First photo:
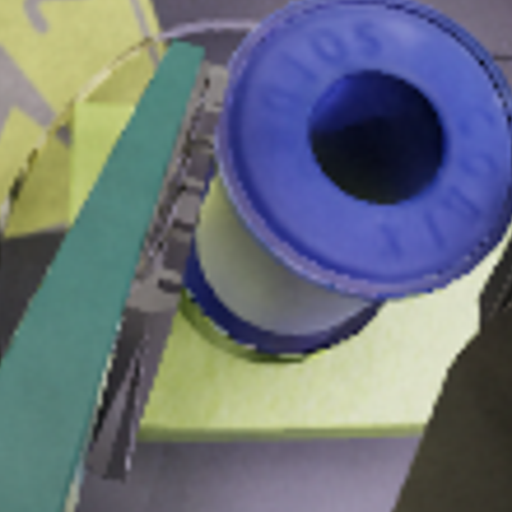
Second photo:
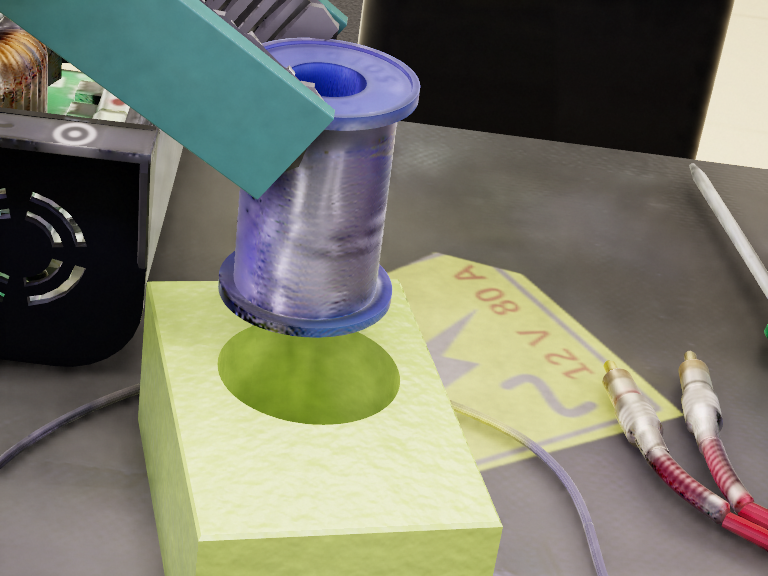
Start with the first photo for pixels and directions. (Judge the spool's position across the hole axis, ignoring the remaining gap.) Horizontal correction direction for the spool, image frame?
right
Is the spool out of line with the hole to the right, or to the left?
left
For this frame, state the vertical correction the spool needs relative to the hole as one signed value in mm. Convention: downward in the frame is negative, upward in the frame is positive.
+2.9 mm
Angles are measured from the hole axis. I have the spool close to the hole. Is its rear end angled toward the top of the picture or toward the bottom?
Bottom
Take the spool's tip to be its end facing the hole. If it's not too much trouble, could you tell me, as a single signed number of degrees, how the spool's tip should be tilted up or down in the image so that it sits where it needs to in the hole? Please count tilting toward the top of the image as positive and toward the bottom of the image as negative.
-1.5°
